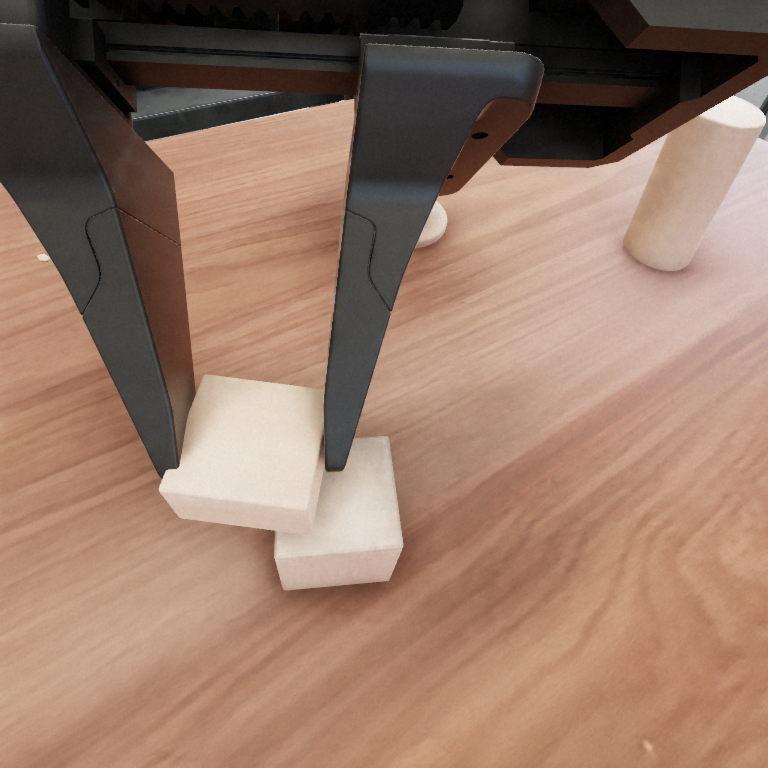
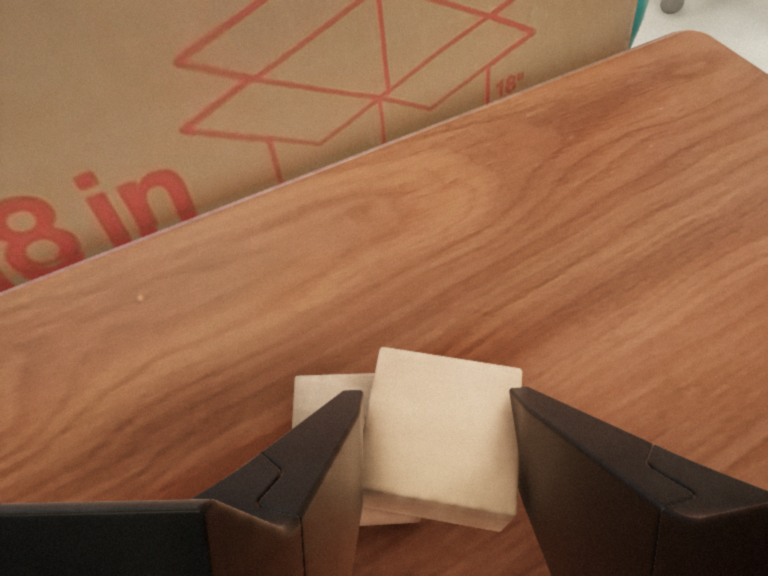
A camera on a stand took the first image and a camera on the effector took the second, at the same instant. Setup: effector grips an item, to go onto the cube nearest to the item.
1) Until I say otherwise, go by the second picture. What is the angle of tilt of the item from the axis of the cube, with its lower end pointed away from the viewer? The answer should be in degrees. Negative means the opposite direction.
-1

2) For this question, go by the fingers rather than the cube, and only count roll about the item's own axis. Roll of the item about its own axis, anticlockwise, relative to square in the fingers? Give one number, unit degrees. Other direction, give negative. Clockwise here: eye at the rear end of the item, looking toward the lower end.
-11

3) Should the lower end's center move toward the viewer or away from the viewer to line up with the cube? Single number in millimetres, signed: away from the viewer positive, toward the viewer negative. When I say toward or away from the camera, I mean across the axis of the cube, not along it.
4.2

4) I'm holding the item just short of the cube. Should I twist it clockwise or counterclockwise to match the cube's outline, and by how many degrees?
Counterclockwise, 12 degrees.

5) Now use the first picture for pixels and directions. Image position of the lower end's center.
(261, 467)

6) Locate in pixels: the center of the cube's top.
(336, 491)

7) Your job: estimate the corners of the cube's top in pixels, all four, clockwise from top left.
(276, 440), (389, 434), (404, 547), (273, 558)

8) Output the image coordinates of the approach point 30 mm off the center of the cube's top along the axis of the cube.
(337, 424)

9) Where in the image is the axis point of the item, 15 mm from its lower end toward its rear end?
(252, 436)

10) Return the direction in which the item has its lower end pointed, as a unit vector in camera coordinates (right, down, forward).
[-0.08, 0.58, 0.81]

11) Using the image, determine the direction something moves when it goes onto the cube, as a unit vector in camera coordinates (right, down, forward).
[-0.08, 0.59, 0.80]

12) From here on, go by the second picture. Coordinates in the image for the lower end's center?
(436, 448)

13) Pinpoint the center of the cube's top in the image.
(355, 432)

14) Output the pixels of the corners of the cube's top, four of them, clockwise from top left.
(294, 374), (415, 369), (424, 499), (286, 504)

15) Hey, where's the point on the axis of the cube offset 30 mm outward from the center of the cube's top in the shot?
(345, 378)

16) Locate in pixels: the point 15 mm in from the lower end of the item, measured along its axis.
(441, 424)

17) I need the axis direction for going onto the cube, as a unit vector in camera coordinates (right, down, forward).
[0.01, 0.54, 0.84]

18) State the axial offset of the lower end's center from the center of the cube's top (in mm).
3.8 mm

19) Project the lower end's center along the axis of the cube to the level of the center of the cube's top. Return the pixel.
(435, 454)

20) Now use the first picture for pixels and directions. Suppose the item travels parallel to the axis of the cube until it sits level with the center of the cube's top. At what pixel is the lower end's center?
(262, 475)

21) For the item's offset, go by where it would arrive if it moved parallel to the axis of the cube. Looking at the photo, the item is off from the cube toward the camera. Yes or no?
No

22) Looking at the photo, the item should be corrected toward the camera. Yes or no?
Yes

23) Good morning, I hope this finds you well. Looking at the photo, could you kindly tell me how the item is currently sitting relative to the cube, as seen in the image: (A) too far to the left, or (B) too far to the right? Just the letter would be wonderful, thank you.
A
